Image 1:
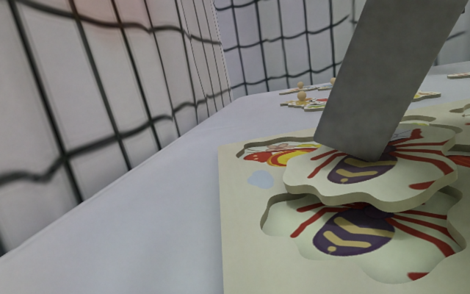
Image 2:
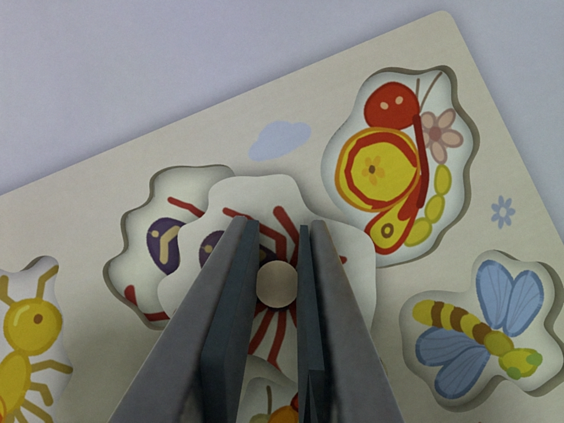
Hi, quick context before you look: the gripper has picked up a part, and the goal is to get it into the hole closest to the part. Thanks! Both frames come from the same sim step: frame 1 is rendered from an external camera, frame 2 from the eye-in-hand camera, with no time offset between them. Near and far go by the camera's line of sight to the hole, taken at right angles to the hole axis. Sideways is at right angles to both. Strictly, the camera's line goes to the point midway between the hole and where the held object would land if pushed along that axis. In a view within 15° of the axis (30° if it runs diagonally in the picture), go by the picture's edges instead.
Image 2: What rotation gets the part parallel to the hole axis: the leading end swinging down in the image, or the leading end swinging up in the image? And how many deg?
5.9° up
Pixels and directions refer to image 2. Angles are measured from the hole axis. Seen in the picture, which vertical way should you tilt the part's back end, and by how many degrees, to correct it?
Down, 5.9°
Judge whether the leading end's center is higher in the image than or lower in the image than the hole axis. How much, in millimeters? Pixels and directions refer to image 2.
5 mm lower
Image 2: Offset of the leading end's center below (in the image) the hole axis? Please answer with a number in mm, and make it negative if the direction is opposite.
+5
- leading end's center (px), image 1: x=369, y=162
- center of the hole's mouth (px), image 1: x=359, y=205
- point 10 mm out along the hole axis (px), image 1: x=357, y=177
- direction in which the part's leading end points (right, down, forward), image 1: [0.29, 0.92, 0.28]
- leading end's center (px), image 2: x=269, y=276
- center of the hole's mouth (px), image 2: x=208, y=258
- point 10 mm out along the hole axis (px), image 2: x=202, y=263
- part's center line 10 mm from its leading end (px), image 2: x=267, y=279
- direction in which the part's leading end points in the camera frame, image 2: [0.00, 0.14, 0.99]
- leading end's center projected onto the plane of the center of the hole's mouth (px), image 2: x=269, y=272
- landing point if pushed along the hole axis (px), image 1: x=369, y=180
